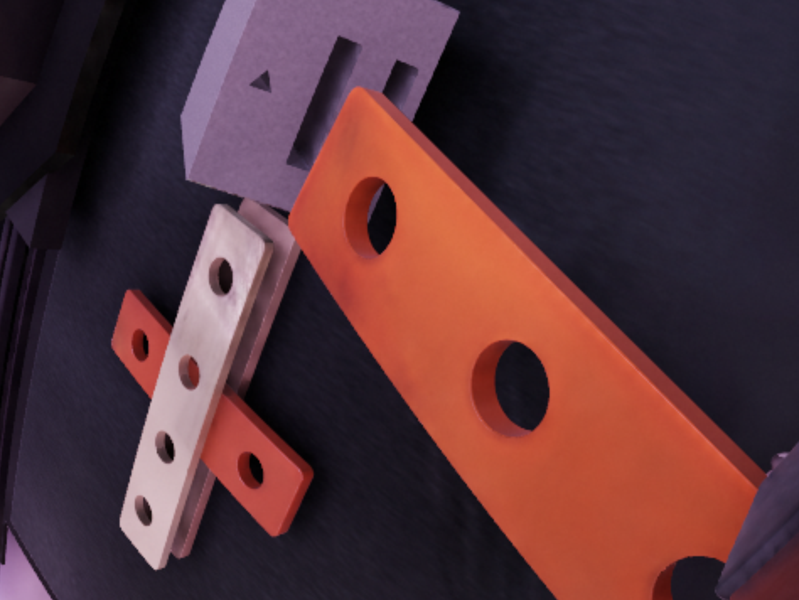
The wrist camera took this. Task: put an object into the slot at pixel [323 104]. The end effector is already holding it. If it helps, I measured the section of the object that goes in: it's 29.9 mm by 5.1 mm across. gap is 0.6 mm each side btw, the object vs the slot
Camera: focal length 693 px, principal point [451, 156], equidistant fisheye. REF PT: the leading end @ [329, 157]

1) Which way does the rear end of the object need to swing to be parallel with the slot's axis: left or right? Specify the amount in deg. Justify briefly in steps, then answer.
Leading end at [329, 157]
50 mm back along its center line: [498, 365]
If it were straight, that would be at [432, 292]
The difference has a component of 81.7 px right
At about 7.79 px/mm, that's 81.7 / 7.79 = 10.5 mm
Its rear end leans asin(10.5 / 50) = 12° that way, so its leading end points left
Answer: 12° left
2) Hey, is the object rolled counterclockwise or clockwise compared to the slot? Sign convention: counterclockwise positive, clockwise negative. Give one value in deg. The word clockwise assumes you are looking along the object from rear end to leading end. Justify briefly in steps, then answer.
Across its leading end, its midline runs from [296, 223] to [365, 85]
Matched to the slot, that would run from [294, 223] to [367, 85]
So it's rolled about 2° counterclockwise
Answer: 2
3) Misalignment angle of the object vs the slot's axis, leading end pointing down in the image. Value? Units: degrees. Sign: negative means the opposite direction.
-18
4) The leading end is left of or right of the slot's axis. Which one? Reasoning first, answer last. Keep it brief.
Leading end at [329, 157], slot at [323, 104]
Gap along the axis ≈ 34.3 mm
Pushed straight in, it lands at [294, 110]
Its miss has a component of 29.5 px left
Scale that way ≈ 4.43 px/mm
Offset = 29.5 / 4.43 = 6.7 mm
Answer: Left
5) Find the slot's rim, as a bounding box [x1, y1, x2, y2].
[285, 35, 363, 172]
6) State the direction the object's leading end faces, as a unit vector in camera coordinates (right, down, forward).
[-0.55, -0.55, 0.63]
